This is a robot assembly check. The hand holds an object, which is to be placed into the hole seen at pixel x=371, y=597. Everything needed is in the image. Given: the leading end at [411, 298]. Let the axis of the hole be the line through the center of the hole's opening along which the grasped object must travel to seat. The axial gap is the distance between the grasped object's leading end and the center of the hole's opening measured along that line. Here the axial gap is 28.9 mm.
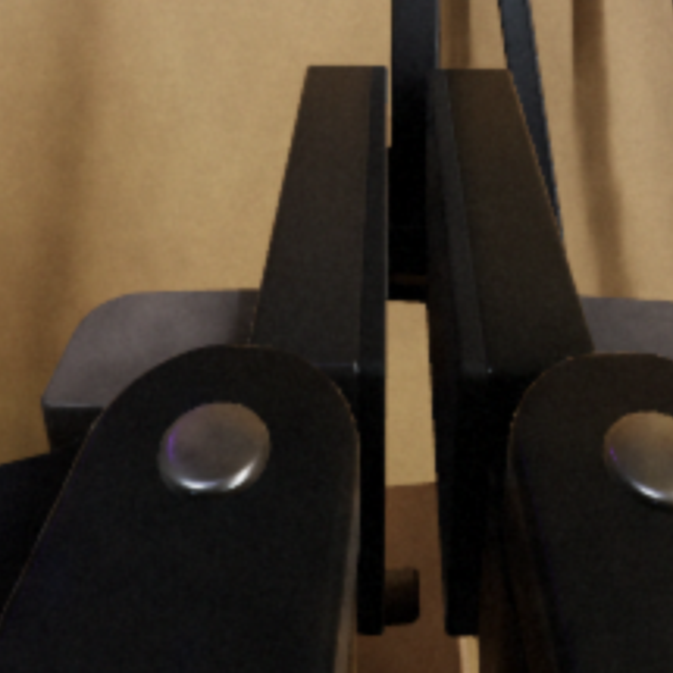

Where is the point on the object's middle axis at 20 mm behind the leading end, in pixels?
[406, 81]
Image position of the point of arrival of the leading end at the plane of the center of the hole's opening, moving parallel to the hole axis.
[446, 584]
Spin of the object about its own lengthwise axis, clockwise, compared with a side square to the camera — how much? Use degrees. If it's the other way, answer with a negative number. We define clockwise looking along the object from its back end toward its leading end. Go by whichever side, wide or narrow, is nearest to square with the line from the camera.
10.4
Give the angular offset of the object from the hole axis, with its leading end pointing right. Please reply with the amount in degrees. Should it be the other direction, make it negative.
-6.2
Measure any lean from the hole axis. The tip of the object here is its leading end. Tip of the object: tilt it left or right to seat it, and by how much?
Right by 6.2°
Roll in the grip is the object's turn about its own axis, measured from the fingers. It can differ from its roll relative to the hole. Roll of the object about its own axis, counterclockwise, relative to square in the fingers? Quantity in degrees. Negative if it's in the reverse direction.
-11.7
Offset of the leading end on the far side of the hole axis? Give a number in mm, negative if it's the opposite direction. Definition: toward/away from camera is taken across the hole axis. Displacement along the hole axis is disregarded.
0.2
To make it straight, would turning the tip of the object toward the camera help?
No
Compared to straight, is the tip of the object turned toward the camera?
Yes
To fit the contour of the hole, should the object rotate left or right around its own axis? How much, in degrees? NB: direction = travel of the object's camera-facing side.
right, 10.2°
